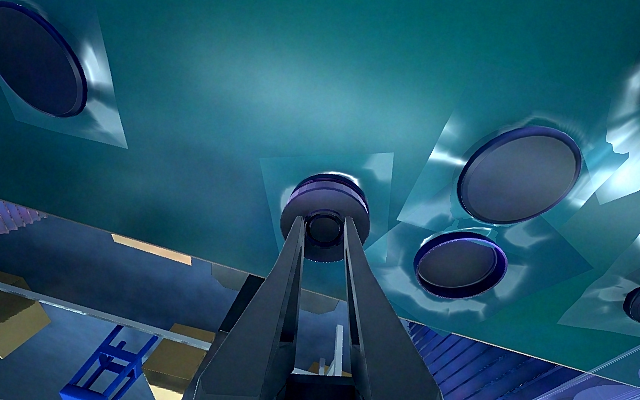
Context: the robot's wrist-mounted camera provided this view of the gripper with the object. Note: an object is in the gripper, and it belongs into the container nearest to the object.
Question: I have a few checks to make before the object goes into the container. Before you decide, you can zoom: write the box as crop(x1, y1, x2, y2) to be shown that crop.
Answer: crop(230, 80, 420, 270)
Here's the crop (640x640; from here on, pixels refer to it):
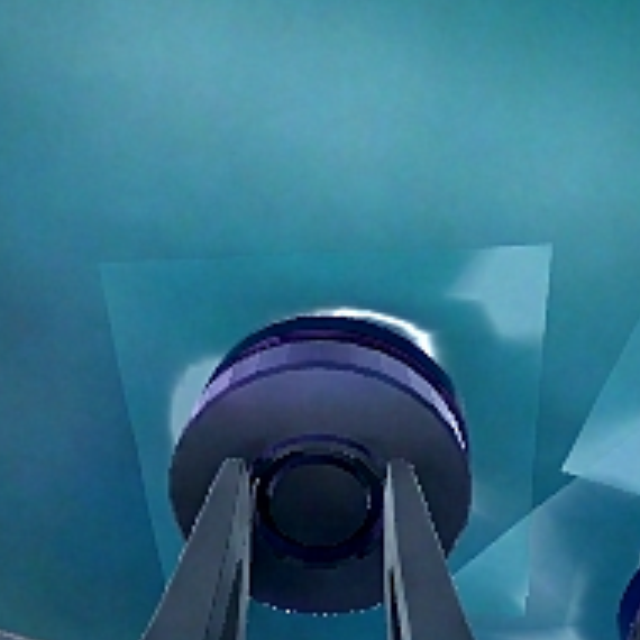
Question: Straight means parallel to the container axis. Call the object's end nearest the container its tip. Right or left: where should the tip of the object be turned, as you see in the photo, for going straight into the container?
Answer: right
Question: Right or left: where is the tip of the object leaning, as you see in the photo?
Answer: left
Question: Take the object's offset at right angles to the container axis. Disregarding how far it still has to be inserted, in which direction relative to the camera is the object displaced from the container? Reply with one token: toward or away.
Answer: toward
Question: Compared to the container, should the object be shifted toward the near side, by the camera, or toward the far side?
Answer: Toward the far side, 7.6 mm.
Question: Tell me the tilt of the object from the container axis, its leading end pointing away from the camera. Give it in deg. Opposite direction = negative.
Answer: 1
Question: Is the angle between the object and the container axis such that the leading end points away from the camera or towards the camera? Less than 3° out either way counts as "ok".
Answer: ok
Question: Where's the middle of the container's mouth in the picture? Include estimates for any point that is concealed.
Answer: (326,460)
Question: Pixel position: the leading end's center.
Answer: (320,468)
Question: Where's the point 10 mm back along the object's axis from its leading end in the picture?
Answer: (319,496)
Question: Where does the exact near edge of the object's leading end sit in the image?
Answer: (344,340)
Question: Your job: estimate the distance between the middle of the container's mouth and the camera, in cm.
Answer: 15.6 cm
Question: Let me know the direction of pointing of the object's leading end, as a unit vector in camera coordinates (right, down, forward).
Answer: [0.04, -0.45, 0.89]
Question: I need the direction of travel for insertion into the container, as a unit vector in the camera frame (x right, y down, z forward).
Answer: [0.13, -0.45, 0.88]
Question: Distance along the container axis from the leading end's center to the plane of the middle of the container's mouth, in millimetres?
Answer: 15.1 mm
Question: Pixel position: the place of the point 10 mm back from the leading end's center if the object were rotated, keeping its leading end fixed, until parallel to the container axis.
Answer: (314,497)
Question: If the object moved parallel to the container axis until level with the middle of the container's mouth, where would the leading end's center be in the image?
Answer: (327,430)
